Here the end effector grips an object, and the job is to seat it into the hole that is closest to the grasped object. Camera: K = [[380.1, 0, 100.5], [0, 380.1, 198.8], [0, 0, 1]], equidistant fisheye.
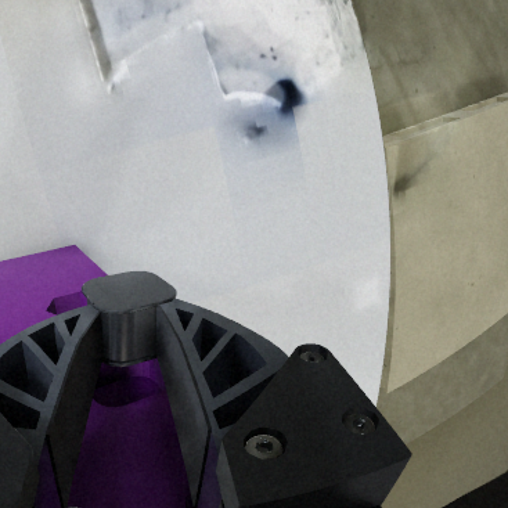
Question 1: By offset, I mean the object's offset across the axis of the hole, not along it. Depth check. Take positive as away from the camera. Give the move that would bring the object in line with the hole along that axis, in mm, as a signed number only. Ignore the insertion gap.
-2.5
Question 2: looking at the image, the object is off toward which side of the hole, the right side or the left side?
the right side
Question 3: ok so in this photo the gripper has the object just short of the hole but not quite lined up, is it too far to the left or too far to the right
too far to the right
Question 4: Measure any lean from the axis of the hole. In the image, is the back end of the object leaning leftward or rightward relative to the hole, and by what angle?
Rightward, 4°
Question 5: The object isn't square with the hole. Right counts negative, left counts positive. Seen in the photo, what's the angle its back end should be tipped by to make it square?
4°
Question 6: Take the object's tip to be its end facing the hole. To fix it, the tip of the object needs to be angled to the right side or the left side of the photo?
It needs to be angled to the right side.
